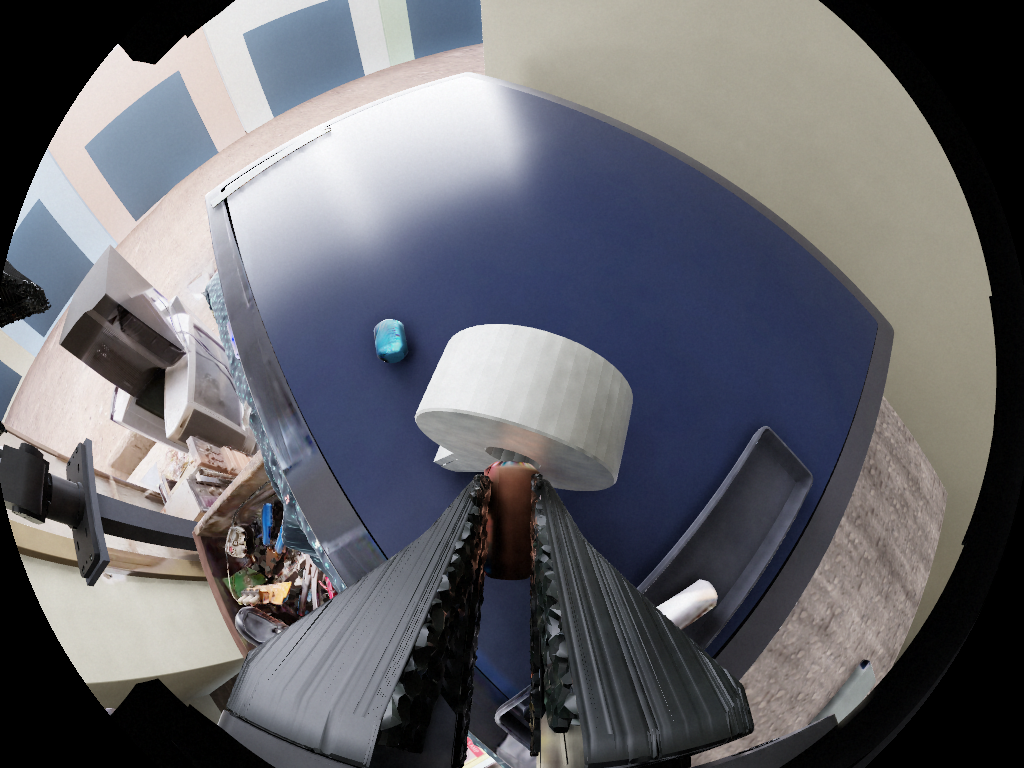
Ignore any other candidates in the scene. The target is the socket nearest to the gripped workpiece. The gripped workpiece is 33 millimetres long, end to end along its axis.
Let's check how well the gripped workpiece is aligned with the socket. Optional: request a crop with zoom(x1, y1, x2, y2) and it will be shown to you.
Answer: zoom(380, 420, 580, 620)
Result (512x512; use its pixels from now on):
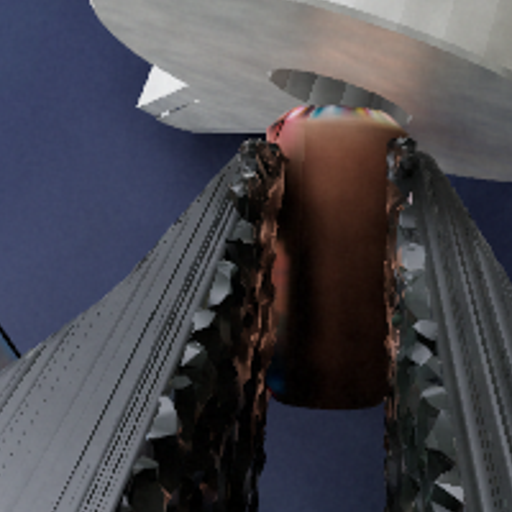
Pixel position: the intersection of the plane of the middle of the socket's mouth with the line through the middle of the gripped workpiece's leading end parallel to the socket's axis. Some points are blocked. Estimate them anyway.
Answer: (344, 97)
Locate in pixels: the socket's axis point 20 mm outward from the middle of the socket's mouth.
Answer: (283, 262)
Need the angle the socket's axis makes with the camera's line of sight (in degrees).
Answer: 77 degrees
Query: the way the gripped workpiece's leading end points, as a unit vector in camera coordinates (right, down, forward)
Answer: [0.04, -0.93, 0.37]
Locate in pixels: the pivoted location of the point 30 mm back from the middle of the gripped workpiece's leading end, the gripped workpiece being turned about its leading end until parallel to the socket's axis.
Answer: (253, 364)
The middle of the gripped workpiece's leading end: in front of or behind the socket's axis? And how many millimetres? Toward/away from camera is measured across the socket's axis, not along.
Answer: in front, 1.6 mm
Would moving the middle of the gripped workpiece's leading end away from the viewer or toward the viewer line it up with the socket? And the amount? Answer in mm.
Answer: away, 1.6 mm
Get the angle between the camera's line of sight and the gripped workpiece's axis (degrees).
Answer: 81 degrees
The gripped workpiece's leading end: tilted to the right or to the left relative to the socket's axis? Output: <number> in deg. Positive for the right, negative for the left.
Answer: -15
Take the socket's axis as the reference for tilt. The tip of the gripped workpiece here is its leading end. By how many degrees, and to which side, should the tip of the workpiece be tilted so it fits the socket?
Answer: 15° to the right
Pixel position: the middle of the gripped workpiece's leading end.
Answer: (338, 113)
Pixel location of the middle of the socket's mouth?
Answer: (338, 98)
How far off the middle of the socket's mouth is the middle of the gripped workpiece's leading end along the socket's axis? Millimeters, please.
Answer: 2.0 mm
